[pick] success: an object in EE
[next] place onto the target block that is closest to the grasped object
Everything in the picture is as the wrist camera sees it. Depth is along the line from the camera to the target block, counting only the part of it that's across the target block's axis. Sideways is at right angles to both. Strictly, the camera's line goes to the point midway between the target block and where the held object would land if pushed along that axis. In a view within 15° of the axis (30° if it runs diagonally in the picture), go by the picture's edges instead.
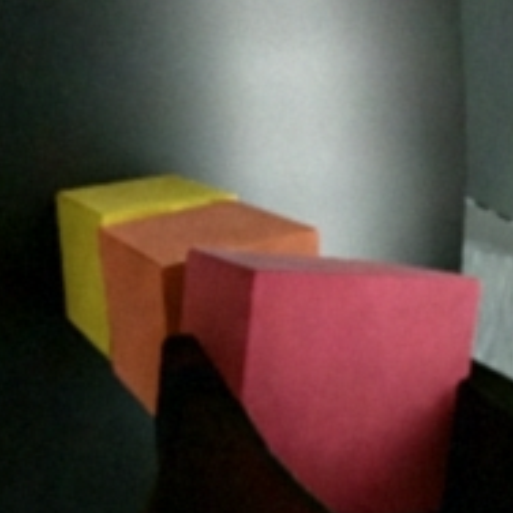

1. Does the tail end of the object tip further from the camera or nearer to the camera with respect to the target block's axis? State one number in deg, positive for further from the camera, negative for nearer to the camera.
-15
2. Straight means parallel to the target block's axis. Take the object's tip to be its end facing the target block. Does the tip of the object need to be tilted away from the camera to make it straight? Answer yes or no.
no
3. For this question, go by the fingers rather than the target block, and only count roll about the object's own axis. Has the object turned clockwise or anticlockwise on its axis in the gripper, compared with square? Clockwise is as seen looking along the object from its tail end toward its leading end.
Clockwise
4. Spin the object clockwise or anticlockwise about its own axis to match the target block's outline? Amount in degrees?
14 degrees anticlockwise
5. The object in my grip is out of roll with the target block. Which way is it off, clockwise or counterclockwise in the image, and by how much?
Clockwise, by 14°.
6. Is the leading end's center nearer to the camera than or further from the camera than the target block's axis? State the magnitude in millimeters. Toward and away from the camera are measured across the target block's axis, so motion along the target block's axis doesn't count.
0.5 mm further
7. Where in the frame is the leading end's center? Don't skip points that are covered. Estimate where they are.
(272, 349)
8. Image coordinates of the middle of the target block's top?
(250, 335)
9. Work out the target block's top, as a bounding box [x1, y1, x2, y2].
[158, 226, 323, 442]
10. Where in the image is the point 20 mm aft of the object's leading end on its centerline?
(317, 377)
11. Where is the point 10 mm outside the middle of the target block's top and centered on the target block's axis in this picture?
(278, 354)
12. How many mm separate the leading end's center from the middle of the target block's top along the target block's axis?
7.4 mm
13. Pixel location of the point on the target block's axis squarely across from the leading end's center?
(270, 349)
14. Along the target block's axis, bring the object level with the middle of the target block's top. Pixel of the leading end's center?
(252, 336)
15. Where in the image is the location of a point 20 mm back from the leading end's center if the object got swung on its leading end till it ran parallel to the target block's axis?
(337, 393)
